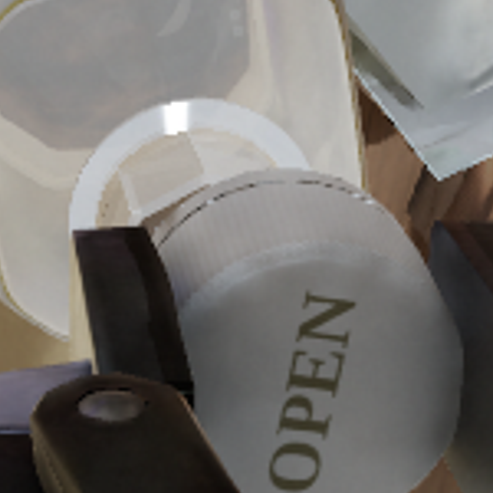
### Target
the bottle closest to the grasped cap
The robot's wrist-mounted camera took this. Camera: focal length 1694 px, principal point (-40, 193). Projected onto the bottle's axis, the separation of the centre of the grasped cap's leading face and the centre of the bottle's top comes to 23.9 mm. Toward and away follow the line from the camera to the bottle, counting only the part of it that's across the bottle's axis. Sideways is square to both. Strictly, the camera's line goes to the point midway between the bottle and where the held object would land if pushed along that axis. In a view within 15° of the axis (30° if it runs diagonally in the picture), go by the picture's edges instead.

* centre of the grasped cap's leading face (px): (274, 309)
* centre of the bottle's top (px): (216, 274)
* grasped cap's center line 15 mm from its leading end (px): (300, 366)
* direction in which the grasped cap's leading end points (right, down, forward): [0.01, -0.30, 0.95]
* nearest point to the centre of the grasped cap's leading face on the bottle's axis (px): (249, 354)
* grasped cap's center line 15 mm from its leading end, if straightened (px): (301, 367)
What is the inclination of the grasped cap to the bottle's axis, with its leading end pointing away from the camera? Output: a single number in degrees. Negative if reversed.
0.6
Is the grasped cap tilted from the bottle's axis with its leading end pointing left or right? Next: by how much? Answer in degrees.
0.4° right
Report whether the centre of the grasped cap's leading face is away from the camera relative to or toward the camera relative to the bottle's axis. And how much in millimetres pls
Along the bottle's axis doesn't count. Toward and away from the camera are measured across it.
3.6 mm toward
